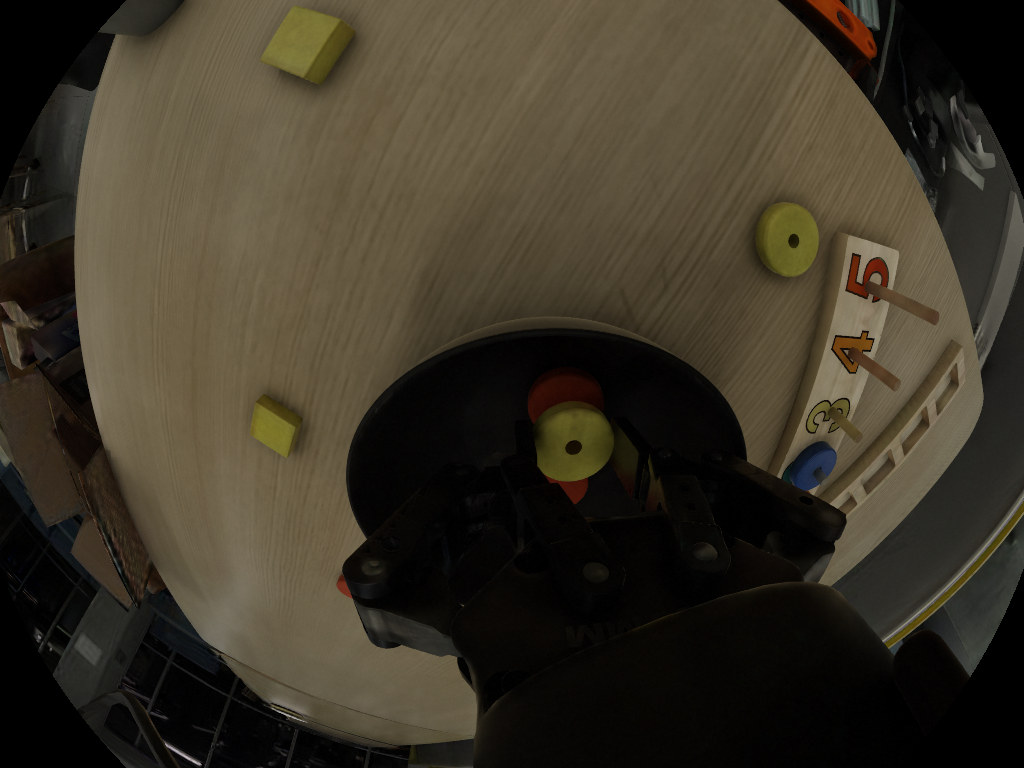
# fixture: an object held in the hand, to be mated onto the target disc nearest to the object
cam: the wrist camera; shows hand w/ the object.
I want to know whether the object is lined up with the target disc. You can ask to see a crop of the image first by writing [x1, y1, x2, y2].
[490, 340, 640, 490]
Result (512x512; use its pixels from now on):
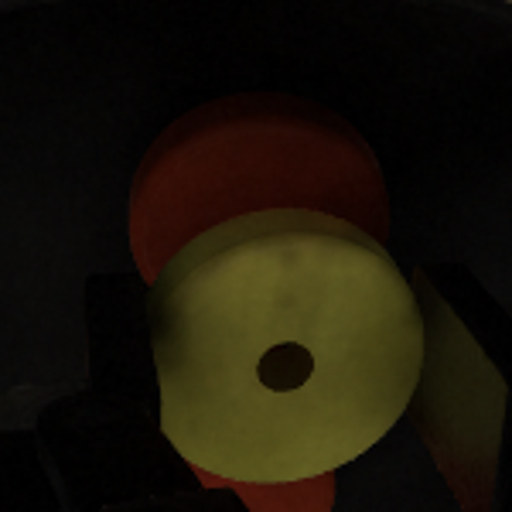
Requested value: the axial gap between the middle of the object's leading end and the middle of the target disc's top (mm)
13
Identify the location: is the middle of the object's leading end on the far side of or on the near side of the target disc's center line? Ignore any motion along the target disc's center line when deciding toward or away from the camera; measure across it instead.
far side
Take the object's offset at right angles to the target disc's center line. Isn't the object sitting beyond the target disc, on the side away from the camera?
Yes
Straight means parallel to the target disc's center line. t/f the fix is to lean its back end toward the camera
false
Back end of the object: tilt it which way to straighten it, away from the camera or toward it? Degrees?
Away from the camera, 7°
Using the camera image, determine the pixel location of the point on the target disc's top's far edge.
(278, 336)
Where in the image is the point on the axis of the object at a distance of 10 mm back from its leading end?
(286, 368)
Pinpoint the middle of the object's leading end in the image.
(272, 331)
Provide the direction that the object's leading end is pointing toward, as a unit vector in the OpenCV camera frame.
[-0.04, -0.35, 0.93]
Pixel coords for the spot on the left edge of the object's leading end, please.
(136, 359)
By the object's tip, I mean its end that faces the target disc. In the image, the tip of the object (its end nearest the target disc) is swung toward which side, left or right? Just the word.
left
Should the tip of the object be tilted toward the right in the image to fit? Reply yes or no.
yes
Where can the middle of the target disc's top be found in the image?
(262, 236)
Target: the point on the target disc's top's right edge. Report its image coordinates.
(389, 214)
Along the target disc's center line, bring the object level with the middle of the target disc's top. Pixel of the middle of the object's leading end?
(264, 275)
